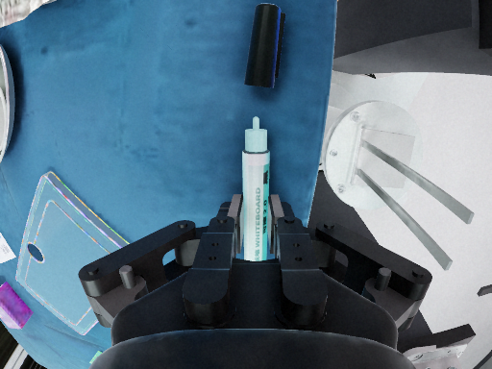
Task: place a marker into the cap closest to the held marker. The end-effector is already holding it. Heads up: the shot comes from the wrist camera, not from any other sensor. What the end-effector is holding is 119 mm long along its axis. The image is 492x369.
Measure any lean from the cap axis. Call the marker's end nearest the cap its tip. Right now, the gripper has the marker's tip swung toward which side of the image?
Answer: Left

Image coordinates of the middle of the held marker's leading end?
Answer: [255, 116]

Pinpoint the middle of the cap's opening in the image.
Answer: [258, 86]

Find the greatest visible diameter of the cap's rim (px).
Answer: 25

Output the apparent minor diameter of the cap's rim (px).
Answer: 0

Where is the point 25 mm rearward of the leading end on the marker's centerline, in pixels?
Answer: [256, 159]

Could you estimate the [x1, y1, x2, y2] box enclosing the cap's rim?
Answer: [246, 85, 271, 88]

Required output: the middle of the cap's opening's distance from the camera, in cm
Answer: 13.9 cm

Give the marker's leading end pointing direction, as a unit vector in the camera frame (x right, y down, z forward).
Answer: [-0.01, -0.93, -0.36]

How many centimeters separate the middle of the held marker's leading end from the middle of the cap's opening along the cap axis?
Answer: 1.7 cm

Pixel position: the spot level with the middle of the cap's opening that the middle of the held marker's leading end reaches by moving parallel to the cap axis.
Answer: [259, 86]

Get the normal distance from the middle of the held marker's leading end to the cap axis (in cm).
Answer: 0.2
